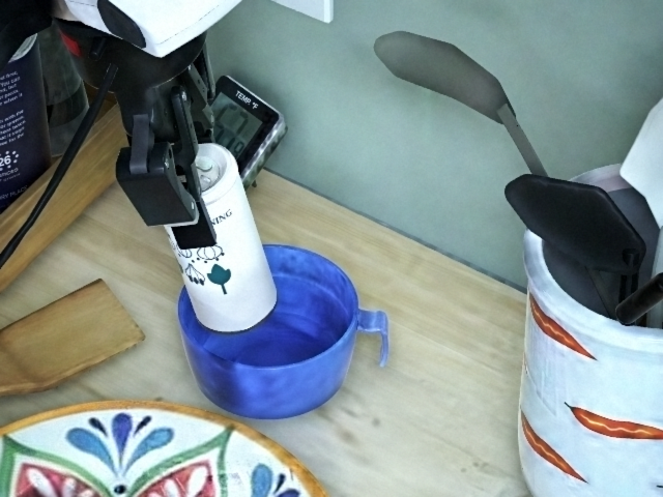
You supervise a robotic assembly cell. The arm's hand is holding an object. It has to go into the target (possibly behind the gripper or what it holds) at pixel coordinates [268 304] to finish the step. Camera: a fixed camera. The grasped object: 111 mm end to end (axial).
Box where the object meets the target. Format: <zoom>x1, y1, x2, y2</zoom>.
<zoom>50, 100, 440, 490</zoom>
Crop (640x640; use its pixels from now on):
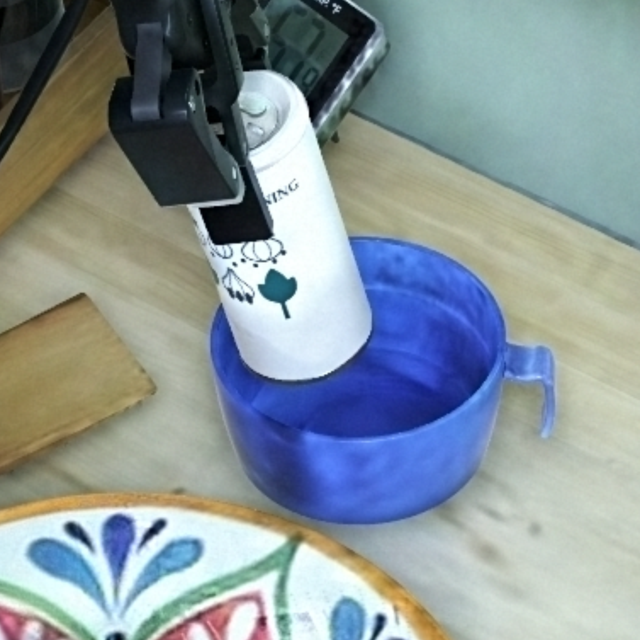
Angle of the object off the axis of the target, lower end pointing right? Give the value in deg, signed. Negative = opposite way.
10.9
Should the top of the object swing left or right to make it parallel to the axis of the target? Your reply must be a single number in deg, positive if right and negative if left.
10.9
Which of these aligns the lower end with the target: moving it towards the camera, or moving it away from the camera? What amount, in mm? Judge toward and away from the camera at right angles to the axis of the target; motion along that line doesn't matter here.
14.5 mm away
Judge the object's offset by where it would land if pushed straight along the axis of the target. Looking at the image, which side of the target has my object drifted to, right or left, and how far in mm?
Left, 18.8 mm
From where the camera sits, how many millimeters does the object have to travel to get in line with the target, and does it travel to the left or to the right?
18.8 mm, to the right
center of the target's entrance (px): (358, 336)
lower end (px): (306, 334)
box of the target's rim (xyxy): [217, 240, 499, 437]
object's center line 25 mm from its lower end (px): (290, 287)
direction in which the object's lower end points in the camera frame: [0.20, 0.69, 0.70]
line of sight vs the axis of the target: 46.0°
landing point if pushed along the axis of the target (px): (307, 366)
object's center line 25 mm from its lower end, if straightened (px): (304, 283)
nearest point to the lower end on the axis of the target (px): (357, 304)
